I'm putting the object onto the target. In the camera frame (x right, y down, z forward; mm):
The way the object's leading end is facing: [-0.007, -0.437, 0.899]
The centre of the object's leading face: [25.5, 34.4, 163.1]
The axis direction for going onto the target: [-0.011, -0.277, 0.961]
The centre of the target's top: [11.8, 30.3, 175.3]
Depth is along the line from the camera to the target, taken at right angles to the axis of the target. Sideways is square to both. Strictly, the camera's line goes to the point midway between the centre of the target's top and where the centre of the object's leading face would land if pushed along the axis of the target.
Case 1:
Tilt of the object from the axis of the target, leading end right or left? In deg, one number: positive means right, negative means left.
2.7
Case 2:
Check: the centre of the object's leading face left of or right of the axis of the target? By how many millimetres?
right, 13.0 mm
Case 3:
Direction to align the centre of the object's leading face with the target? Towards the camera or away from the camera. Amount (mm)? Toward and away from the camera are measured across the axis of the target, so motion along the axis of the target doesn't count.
towards, 4.0 mm
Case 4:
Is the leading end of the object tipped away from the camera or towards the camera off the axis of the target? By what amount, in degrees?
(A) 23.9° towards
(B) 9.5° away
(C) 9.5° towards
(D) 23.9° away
C
